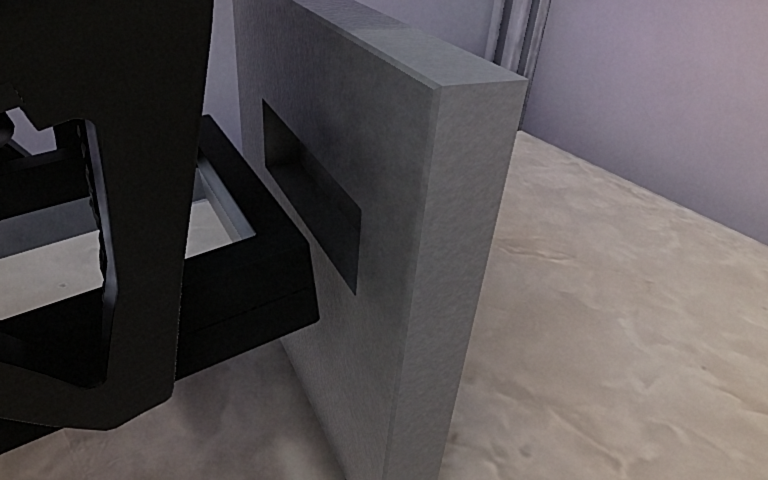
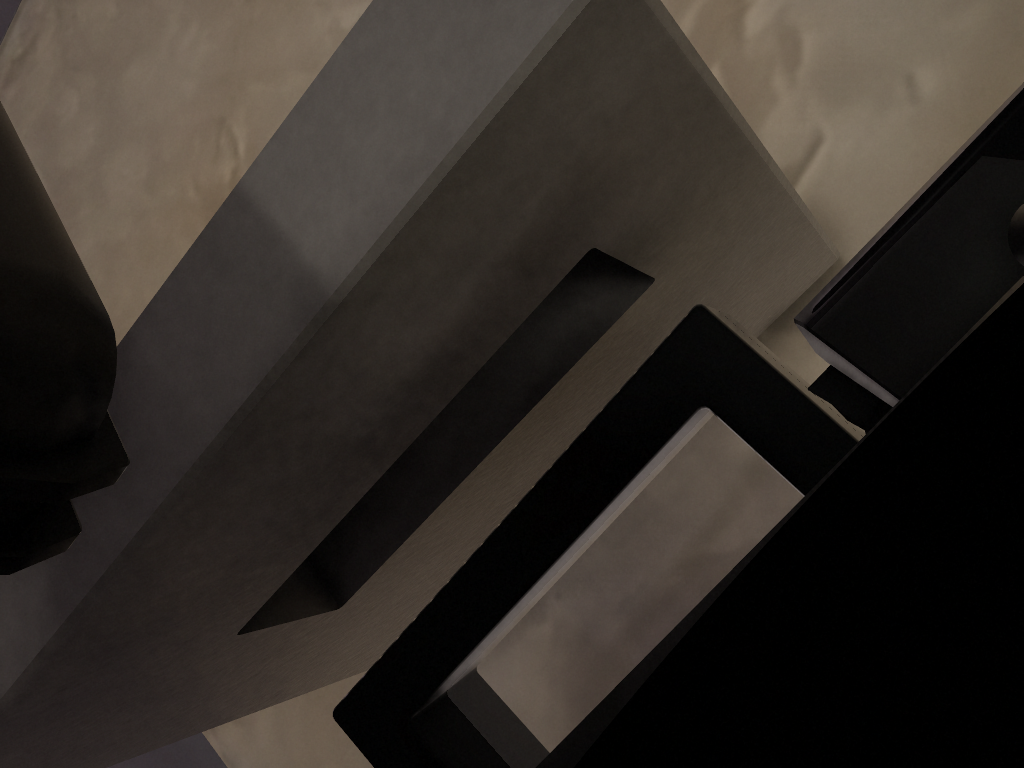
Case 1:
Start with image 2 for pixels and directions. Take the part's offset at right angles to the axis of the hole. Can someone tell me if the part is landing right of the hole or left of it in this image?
It's landing right of it.
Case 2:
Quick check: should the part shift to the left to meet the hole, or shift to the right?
It should shift to the left.
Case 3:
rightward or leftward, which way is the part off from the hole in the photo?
rightward
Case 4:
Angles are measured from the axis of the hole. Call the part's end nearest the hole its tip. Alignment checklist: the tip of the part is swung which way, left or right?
left
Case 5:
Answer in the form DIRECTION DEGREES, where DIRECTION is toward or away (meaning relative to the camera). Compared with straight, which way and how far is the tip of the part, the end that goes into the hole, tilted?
toward 6
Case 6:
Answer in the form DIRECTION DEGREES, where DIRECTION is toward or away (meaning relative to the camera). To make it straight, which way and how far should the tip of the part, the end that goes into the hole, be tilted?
away 6
